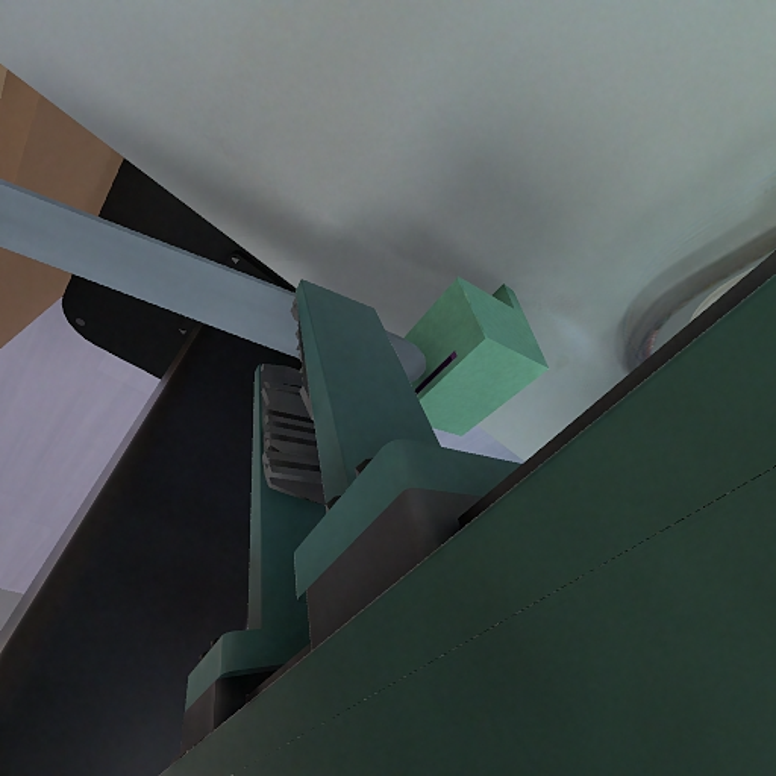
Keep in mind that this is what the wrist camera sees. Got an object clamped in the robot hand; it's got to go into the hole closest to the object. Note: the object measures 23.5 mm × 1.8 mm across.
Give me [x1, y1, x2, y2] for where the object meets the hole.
[130, 160, 470, 500]
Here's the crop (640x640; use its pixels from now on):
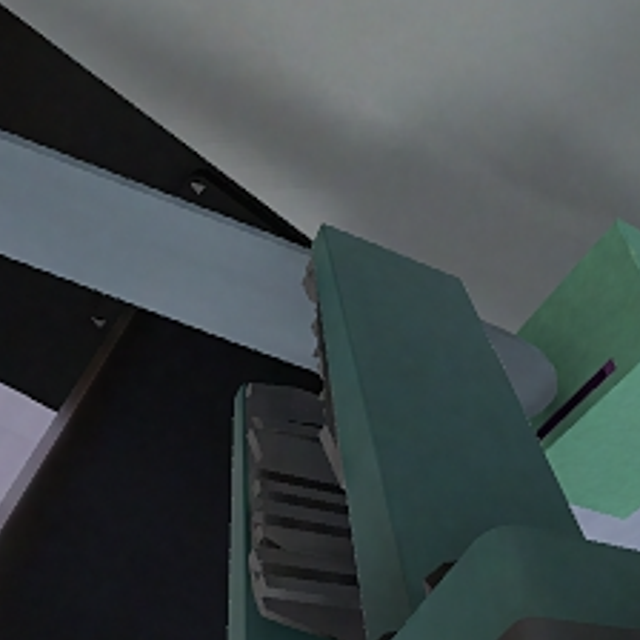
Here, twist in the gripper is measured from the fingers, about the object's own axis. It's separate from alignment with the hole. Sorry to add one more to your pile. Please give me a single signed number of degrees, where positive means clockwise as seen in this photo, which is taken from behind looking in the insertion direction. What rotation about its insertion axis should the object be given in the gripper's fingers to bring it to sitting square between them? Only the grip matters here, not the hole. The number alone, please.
-7.1
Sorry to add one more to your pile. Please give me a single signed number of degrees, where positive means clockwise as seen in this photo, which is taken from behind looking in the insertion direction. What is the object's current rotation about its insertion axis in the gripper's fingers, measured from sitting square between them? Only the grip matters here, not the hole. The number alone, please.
7.1
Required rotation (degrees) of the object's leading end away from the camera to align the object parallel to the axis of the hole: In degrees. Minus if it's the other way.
0.9
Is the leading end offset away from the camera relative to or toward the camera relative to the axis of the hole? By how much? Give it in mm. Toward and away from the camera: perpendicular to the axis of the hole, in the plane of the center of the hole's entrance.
Away, 5.6 mm
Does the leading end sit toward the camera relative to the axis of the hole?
No
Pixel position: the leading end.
(546, 402)
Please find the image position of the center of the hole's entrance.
(564, 411)
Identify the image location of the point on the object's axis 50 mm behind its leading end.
(314, 314)
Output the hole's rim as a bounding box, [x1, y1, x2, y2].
[525, 366, 607, 451]
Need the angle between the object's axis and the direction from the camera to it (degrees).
55.2°
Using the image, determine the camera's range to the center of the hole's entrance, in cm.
14.5 cm
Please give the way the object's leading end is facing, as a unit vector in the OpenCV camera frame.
[0.81, 0.28, 0.52]
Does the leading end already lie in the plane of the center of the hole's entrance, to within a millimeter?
Yes
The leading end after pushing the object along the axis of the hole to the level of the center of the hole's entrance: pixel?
(548, 404)
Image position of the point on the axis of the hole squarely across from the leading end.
(561, 410)
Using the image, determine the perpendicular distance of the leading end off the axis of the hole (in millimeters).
5.6 mm
